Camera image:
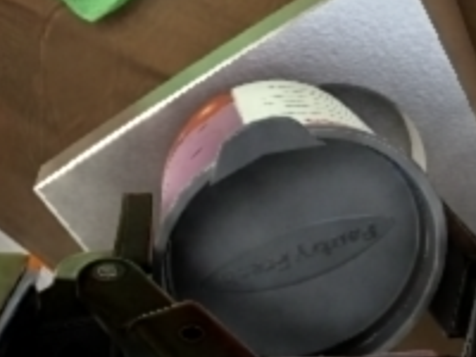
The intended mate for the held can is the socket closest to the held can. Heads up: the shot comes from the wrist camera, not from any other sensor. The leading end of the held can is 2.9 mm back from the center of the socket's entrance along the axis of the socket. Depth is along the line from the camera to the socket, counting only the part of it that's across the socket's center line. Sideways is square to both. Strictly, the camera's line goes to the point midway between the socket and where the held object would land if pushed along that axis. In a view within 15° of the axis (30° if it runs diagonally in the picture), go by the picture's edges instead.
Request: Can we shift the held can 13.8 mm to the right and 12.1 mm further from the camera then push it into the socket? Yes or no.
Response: Yes. It's already straight, so go ahead.
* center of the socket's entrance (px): (326, 189)
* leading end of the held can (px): (269, 182)
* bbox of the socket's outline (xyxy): [218, 83, 425, 281]
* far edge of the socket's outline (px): (365, 268)
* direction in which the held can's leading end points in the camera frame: [-0.05, -0.41, 0.91]
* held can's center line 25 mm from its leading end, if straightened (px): (286, 221)
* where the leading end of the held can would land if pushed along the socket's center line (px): (267, 178)
